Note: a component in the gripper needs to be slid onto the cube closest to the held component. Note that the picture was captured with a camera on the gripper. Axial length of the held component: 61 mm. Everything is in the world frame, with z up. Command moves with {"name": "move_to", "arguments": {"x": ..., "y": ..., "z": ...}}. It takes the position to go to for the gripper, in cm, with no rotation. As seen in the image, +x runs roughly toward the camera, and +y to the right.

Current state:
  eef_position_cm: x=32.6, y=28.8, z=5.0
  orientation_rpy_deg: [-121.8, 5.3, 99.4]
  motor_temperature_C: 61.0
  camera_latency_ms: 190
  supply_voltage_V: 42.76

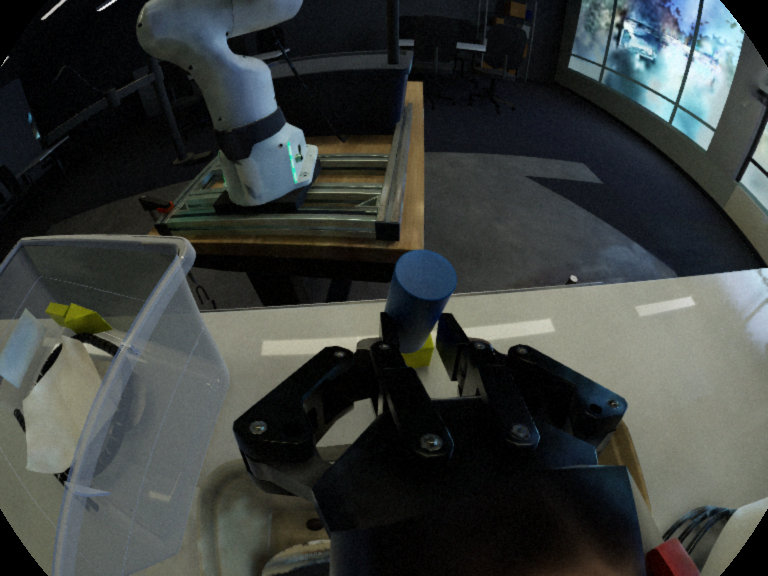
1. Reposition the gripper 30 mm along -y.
{"name": "move_to", "arguments": {"x": 32.6, "y": 25.8, "z": 5.0}}
